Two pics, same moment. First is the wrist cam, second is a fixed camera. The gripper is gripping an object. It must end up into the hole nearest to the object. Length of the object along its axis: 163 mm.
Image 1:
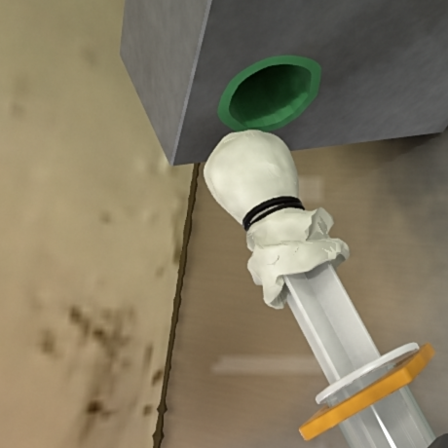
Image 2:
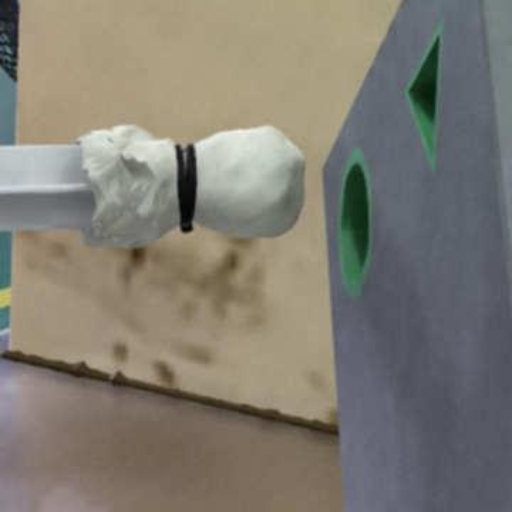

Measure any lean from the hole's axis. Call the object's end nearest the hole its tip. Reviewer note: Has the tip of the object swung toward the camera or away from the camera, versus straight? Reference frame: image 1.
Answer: The tip has swung 3° toward the camera.
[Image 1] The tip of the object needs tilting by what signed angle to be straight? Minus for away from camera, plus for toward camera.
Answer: -3°
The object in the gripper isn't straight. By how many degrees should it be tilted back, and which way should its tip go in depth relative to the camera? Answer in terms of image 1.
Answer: 3°, tip away from the camera
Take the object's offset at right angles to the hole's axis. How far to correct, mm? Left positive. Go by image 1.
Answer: -12 mm
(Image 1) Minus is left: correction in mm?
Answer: 12 mm
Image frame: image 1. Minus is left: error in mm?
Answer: -12 mm
